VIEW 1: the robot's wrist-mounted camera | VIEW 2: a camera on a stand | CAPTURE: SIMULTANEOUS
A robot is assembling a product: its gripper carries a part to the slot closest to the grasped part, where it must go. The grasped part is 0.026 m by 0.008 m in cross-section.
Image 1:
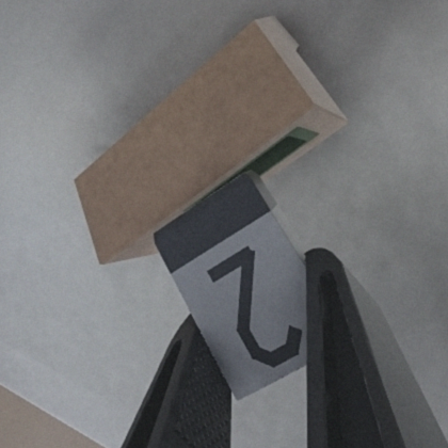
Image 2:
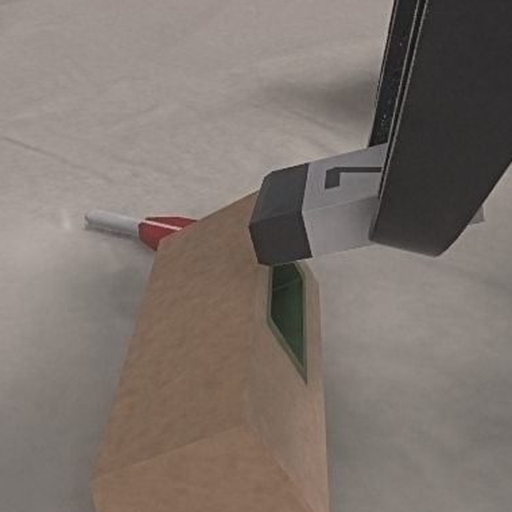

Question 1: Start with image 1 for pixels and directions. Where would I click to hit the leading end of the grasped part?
(202, 201)

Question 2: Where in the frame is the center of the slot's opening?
(251, 172)

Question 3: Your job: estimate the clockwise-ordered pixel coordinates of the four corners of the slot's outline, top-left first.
(194, 204), (288, 135), (307, 140), (220, 203)

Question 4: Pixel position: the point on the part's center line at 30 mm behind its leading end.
(281, 336)

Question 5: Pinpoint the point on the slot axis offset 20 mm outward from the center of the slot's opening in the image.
(292, 246)

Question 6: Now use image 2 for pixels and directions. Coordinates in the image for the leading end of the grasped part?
(260, 218)

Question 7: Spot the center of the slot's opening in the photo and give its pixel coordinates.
(288, 295)

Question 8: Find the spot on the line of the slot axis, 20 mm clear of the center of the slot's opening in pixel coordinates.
(384, 254)

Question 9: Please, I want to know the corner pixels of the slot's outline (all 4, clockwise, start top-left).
(274, 230), (302, 278), (303, 368), (270, 317)

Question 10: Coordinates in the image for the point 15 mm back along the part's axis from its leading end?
(346, 198)

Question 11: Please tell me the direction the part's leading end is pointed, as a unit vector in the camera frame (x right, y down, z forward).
[-0.95, 0.16, 0.28]

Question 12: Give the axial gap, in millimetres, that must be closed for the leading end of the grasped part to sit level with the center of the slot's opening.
5 mm

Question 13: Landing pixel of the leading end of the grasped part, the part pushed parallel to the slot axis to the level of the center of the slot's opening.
(237, 229)

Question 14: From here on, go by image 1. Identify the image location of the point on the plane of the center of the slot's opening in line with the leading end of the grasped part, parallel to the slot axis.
(193, 182)

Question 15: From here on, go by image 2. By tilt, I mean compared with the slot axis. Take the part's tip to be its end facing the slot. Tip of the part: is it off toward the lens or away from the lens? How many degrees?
Toward the lens, 4°

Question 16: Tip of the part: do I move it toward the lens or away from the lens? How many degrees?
Away from the lens, 4°

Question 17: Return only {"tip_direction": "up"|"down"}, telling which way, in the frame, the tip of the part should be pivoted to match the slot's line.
{"tip_direction": "down"}

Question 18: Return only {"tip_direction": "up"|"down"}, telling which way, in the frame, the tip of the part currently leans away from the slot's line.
{"tip_direction": "up"}

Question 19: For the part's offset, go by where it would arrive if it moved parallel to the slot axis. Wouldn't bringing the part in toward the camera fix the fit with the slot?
No

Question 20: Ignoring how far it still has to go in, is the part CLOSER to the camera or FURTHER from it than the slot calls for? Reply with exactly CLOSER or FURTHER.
CLOSER

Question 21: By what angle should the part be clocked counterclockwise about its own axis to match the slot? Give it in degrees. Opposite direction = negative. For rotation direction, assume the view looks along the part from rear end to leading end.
8

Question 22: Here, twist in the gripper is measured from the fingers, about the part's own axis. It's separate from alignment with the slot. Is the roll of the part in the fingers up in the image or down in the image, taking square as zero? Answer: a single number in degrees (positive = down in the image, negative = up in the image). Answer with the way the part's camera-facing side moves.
-7

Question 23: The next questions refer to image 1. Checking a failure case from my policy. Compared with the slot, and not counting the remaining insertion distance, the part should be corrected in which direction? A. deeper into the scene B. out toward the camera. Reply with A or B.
A

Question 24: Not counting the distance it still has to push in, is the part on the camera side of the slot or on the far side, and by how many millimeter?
On the camera side, 15 mm.
